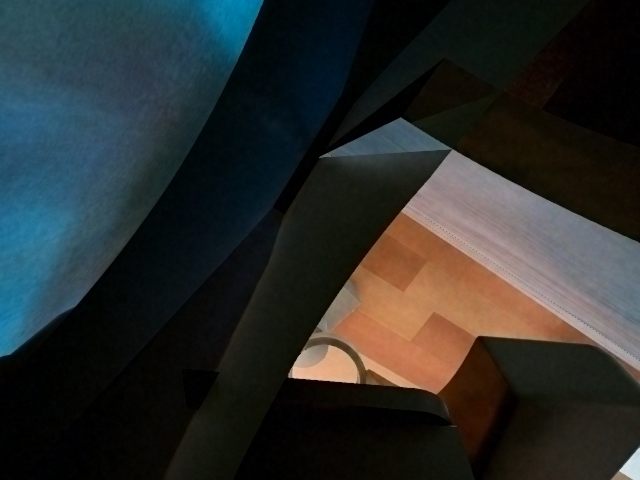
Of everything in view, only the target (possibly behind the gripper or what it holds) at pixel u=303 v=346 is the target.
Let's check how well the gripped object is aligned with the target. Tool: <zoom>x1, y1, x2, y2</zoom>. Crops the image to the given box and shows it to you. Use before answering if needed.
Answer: <zoom>220, 280, 390, 450</zoom>
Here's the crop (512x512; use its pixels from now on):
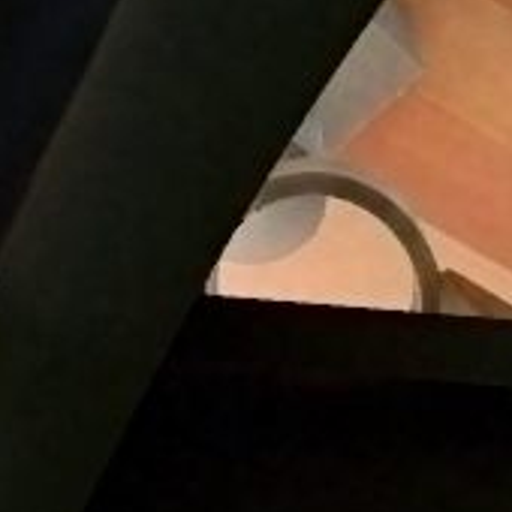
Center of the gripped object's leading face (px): (315, 279)
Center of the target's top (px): (250, 199)
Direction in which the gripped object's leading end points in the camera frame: [0.03, 0.14, 0.99]
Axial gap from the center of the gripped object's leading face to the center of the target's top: 19.4 mm
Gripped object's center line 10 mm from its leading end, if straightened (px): (317, 321)
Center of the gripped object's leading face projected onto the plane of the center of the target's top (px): (311, 211)
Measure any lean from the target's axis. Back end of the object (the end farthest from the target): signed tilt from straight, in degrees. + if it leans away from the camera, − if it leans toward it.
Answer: -22°
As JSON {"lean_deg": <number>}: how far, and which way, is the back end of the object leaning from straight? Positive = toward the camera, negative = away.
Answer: {"lean_deg": 22}
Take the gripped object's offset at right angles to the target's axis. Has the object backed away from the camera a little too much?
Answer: Yes
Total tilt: 22°
